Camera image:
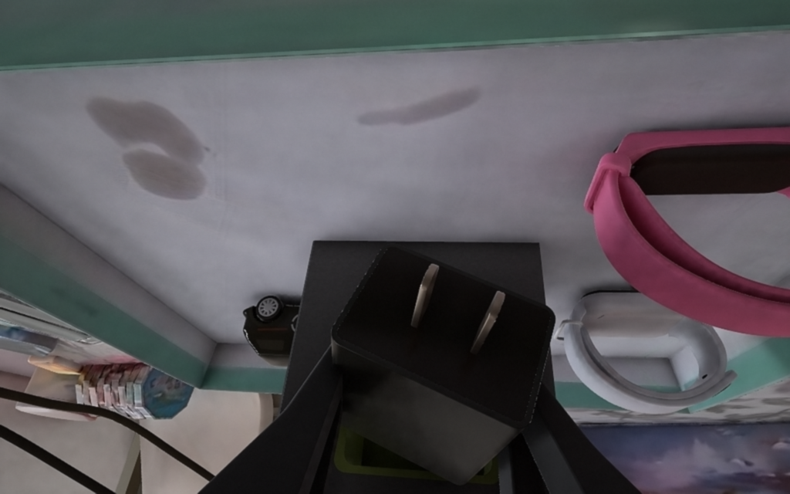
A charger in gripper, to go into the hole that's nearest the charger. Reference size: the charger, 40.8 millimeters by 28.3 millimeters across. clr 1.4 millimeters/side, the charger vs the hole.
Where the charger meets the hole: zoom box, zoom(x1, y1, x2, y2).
zoom(270, 144, 620, 494)
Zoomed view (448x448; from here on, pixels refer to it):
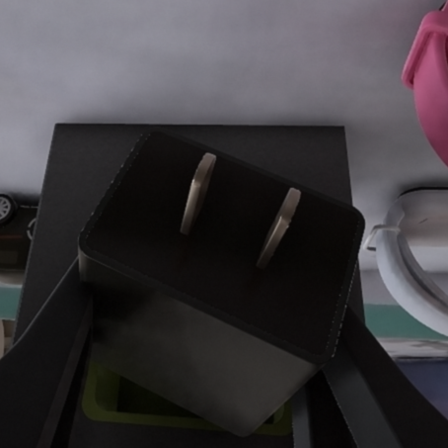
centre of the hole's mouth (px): [190, 345]
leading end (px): [186, 337]
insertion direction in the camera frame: [0.10, 0.52, 0.85]
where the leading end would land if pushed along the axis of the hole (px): [188, 343]

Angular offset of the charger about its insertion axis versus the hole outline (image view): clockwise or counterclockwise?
clockwise

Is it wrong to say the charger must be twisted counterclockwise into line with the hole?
No

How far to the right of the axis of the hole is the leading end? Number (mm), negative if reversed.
0

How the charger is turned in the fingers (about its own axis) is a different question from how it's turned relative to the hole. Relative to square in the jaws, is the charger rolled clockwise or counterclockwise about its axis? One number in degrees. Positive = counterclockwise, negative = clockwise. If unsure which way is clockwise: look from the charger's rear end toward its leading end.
-19

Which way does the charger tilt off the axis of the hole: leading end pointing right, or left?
left

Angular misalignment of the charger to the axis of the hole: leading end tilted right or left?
left

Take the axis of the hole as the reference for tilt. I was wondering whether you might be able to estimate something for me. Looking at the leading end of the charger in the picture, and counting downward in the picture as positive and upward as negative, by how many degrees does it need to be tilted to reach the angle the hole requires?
-7°

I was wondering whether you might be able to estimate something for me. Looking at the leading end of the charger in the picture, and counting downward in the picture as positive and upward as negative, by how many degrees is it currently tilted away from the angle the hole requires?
+7°
